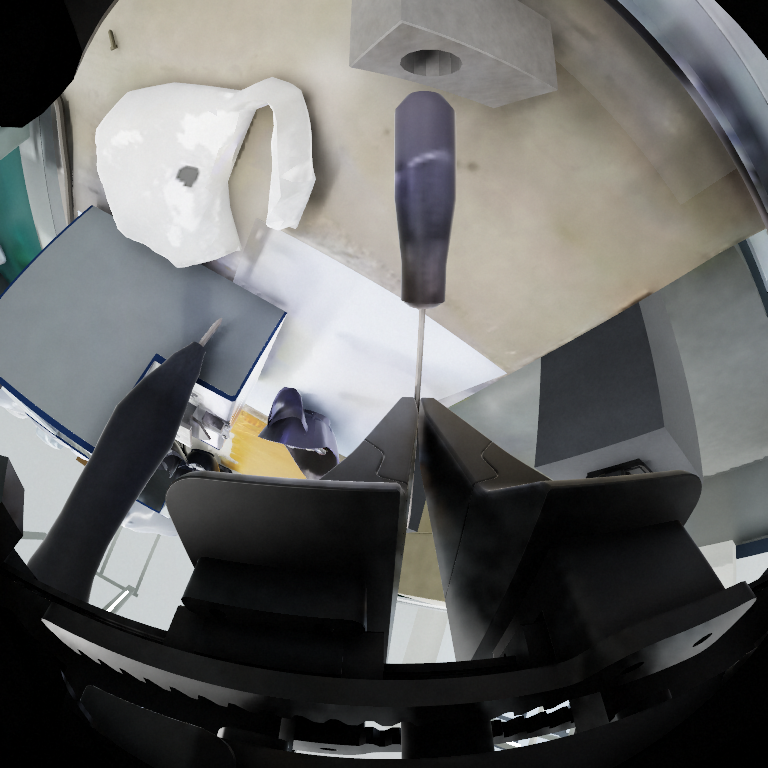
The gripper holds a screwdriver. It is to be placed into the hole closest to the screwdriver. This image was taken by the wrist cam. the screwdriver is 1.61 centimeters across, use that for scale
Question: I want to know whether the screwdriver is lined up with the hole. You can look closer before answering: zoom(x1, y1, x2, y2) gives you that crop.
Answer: zoom(280, 0, 590, 310)
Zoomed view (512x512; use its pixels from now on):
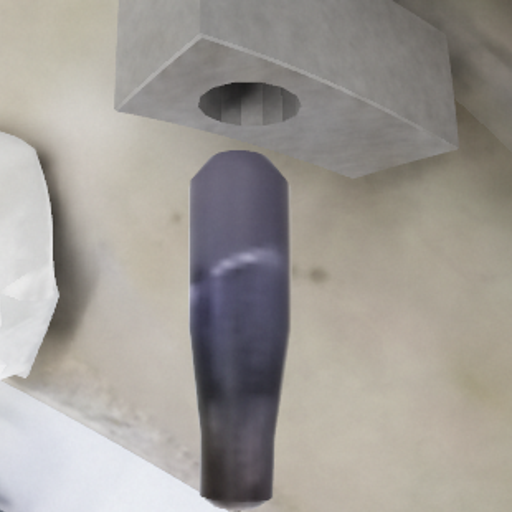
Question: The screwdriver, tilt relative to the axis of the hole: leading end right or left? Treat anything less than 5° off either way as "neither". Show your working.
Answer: Leading end at [239, 160]
50 mm back along its center line: [236, 459]
If it were straight, that would be at [237, 460]
The difference has a component of 1.4 px left
At about 6.32 px/mm, that's 1.4 / 6.32 = 0.2 mm
Its back end leans asin(0.2 / 50) = 0° that way
Final answer: neither
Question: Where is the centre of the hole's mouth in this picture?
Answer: [249, 105]
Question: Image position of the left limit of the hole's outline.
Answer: [197, 105]
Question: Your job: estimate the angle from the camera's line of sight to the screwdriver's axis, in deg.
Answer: 68
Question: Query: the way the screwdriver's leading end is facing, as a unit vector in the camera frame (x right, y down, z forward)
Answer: [0.01, -0.93, -0.37]
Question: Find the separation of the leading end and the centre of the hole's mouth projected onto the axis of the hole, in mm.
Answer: 11.1
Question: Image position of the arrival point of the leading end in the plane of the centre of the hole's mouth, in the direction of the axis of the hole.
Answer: [239, 104]
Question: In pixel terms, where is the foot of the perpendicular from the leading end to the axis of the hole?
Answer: [250, 161]
